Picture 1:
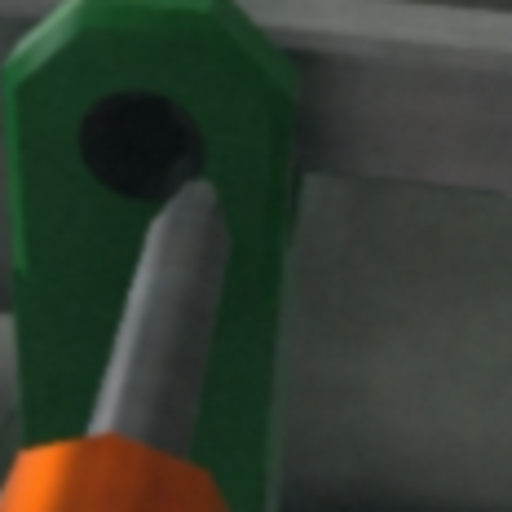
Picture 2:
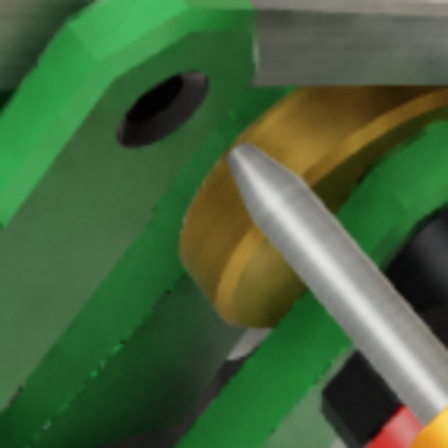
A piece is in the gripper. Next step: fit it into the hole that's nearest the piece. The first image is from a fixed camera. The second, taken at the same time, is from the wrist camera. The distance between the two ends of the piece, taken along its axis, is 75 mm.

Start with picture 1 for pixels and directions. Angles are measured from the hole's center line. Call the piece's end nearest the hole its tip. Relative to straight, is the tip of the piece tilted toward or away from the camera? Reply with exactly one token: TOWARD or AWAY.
AWAY
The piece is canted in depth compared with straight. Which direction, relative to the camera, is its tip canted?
Away from the camera
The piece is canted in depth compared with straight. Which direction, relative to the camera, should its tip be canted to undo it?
Toward the camera
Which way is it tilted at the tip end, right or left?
left
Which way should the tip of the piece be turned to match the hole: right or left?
Right
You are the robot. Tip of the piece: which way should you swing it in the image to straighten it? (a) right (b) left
a
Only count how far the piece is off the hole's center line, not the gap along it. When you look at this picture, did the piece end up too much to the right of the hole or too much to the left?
right
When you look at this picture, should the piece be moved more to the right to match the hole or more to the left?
left
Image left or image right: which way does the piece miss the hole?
Image right
